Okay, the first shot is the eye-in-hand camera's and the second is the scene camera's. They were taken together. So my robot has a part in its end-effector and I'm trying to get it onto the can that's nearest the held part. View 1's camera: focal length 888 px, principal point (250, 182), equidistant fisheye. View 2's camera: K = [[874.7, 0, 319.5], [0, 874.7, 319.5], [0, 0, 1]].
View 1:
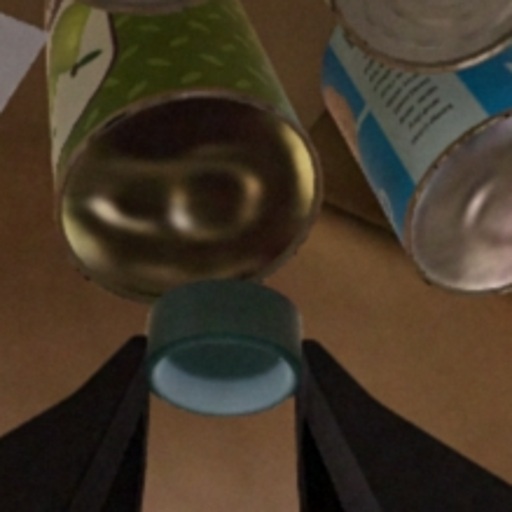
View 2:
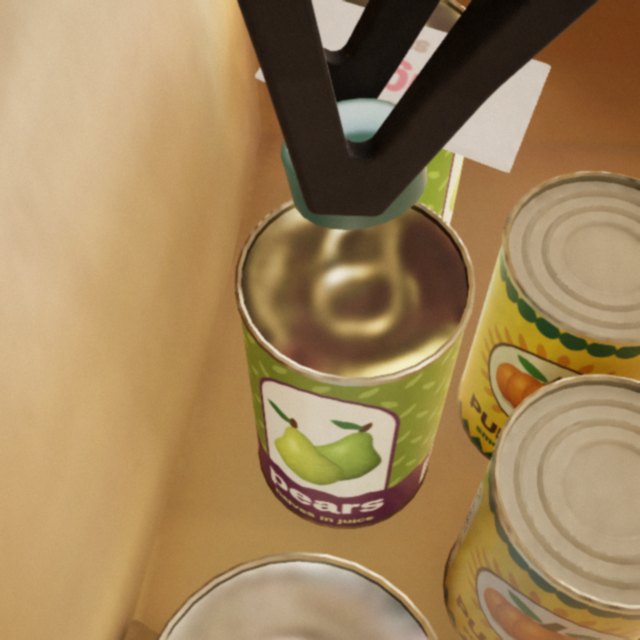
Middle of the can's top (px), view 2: (354, 280)
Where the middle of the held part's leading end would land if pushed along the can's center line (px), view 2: (353, 282)
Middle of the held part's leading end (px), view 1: (224, 325)
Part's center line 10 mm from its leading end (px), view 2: (351, 144)
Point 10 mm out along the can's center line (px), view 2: (356, 255)
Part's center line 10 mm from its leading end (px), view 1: (223, 372)
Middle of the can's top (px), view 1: (190, 204)
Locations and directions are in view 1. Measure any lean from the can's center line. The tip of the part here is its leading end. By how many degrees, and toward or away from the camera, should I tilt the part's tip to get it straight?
7 degrees, away from the camera.
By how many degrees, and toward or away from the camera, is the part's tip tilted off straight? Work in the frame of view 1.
7 degrees, toward the camera.
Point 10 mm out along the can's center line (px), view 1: (198, 235)
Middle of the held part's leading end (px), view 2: (359, 183)
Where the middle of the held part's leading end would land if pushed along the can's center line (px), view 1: (191, 205)
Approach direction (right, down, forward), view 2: [0.00, 0.53, 0.85]
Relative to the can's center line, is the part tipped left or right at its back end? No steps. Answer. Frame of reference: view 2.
Left
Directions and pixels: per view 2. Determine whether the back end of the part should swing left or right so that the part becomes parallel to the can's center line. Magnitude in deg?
Right, 12°
